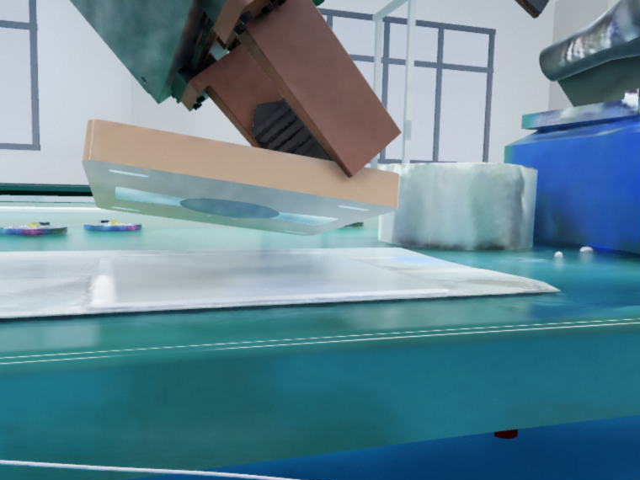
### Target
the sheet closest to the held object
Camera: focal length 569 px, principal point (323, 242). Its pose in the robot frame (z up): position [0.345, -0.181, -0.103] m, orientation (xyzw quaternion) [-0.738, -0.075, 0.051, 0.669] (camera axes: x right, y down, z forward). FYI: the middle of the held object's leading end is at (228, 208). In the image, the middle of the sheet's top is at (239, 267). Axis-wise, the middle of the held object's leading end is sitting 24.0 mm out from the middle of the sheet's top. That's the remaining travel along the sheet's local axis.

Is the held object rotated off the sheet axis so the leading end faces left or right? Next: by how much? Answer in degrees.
5.3 deg left
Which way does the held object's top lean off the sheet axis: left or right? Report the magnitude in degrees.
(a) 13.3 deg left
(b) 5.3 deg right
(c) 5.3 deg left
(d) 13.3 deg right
b
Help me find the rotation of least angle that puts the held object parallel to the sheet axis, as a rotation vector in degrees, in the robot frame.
[13, -1, 0]
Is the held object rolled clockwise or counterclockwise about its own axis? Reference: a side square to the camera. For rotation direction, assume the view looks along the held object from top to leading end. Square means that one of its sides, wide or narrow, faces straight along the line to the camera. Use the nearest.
Counterclockwise
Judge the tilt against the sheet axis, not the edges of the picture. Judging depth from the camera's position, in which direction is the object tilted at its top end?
Away from the camera's position
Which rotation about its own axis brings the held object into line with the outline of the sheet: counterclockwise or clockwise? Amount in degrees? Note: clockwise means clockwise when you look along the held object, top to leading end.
0.9 deg counterclockwise
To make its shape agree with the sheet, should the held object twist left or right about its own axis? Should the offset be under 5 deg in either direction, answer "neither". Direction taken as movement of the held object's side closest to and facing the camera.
neither
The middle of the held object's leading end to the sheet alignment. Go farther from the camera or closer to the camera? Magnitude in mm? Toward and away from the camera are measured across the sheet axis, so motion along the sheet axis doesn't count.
Unclear from this view: somewhere between 9 mm closer and 3 mm farther. I'd look again from closer, or from another side.
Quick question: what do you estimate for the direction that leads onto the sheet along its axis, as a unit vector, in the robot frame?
[0.00, 0.00, -1.00]
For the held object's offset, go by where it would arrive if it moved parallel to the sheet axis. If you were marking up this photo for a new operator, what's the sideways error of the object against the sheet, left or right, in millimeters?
Left, 5 mm
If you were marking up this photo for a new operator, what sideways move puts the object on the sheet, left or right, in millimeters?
Right, 5 mm
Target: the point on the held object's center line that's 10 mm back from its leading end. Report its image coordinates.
(231, 185)
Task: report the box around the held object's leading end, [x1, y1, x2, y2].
[81, 157, 402, 236]
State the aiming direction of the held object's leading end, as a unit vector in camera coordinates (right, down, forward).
[-0.08, 0.99, -0.13]
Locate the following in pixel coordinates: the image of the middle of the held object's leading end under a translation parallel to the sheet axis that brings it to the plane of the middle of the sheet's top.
(228, 265)
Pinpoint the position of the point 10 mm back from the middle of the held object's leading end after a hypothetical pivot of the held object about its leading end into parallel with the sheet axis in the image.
(228, 184)
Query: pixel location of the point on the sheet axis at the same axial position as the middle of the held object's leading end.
(240, 209)
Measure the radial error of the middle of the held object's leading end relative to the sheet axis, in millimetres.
7
